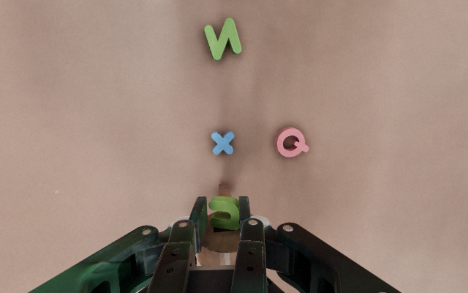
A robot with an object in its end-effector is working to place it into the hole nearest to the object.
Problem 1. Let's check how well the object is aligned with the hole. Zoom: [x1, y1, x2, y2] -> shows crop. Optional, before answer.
[190, 170, 290, 270]
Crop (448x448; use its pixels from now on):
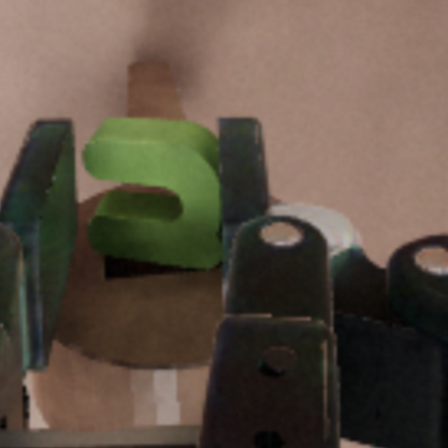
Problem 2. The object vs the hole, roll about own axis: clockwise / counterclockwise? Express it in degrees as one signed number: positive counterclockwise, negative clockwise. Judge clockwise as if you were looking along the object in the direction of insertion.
-19
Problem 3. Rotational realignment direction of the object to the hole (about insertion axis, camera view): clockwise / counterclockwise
counterclockwise
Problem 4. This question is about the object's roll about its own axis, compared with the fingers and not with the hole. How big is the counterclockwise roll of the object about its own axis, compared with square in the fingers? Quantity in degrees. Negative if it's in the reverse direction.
-14
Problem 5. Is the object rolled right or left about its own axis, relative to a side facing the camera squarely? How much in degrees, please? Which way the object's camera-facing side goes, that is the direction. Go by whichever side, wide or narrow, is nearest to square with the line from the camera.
left, 18 degrees
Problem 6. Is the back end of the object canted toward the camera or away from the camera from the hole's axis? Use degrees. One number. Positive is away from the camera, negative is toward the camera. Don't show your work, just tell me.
1
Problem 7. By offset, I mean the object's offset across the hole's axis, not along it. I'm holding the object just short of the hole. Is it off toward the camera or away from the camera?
It's off toward the camera.
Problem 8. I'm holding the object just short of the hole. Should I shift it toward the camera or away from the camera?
I should shift it away from the camera.
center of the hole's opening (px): [173, 256]
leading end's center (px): [164, 251]
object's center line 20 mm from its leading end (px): [155, 147]
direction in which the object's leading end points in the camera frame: [0.07, 0.97, 0.23]
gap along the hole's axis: 2.4 mm
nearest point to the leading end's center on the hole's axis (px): [173, 244]
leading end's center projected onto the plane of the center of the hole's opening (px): [165, 263]
